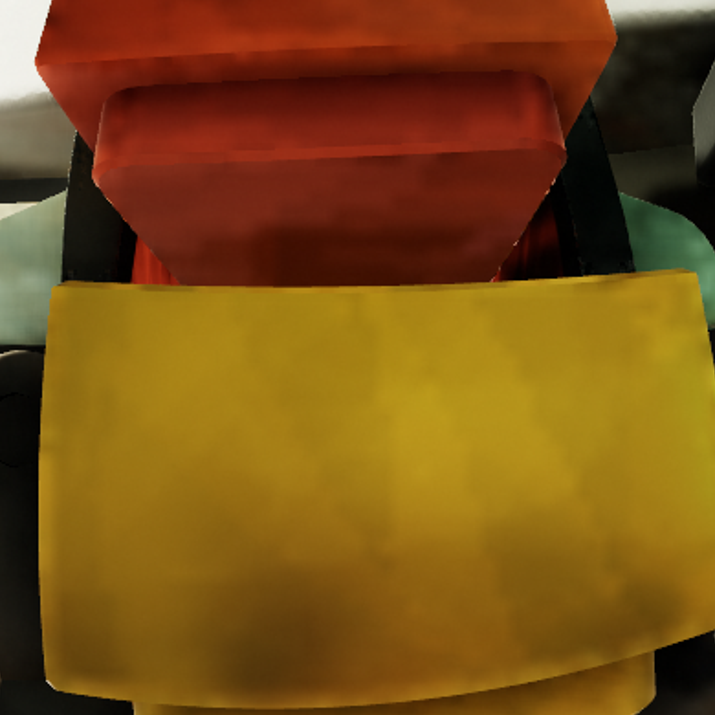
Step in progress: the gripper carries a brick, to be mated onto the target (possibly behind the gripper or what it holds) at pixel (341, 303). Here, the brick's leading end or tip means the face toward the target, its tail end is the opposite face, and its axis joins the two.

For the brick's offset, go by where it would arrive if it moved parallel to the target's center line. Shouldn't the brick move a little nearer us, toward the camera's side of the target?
Yes
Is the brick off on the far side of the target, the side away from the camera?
Yes
